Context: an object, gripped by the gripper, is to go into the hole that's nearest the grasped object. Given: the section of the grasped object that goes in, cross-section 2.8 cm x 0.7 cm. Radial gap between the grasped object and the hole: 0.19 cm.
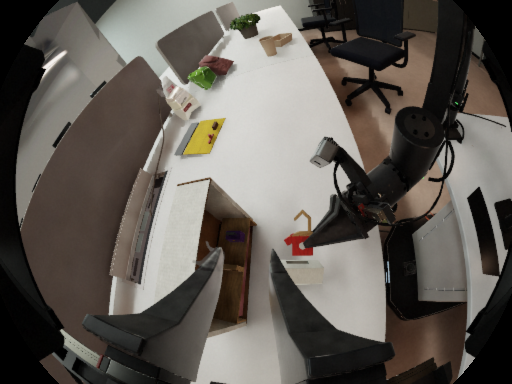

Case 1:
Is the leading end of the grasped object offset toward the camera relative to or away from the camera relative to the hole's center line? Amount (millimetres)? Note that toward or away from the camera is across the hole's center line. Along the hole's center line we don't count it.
Can't tell exactly from this view: probably between 13.0 mm toward and 4.0 mm away. A closer look or another angle would help.
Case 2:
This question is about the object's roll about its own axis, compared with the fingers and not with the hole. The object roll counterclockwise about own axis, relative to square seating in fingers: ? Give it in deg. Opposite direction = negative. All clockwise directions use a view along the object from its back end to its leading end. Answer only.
-1
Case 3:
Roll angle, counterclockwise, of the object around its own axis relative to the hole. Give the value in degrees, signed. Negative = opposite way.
-12
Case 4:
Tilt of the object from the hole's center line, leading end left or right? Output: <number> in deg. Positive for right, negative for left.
+5
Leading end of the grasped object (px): (302, 255)
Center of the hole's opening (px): (297, 262)
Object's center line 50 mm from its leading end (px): (302, 218)
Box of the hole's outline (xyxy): [285, 260, 309, 263]
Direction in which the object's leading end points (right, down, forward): [0.04, 1.00, -0.01]
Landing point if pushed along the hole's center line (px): (301, 264)
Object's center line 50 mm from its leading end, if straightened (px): (305, 218)
